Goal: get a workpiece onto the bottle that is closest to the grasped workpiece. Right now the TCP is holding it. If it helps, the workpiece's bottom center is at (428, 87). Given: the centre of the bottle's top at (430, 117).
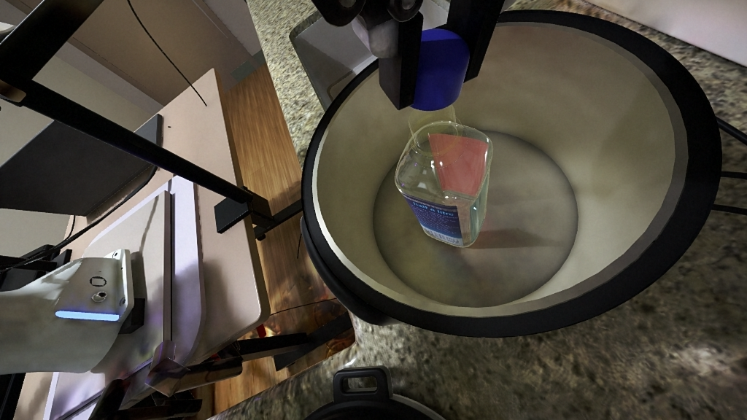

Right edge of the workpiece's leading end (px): (460, 83)
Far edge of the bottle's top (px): (427, 100)
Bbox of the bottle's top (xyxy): [408, 99, 454, 135]
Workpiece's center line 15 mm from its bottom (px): (432, 58)
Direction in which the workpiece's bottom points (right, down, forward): [0.09, 0.37, 0.92]
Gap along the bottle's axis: 16 mm
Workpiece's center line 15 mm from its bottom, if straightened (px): (423, 60)
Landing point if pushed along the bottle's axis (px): (433, 110)
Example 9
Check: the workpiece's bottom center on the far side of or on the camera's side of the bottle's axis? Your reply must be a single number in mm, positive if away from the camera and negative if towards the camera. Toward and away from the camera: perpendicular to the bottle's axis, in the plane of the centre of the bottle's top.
4
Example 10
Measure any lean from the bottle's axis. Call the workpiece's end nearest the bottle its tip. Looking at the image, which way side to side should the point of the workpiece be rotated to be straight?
Right
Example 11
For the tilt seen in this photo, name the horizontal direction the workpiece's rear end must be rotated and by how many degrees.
Left, 16°
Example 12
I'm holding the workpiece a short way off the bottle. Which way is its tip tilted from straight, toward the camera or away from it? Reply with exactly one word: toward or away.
away
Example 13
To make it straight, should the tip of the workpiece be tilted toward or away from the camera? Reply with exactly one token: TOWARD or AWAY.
TOWARD
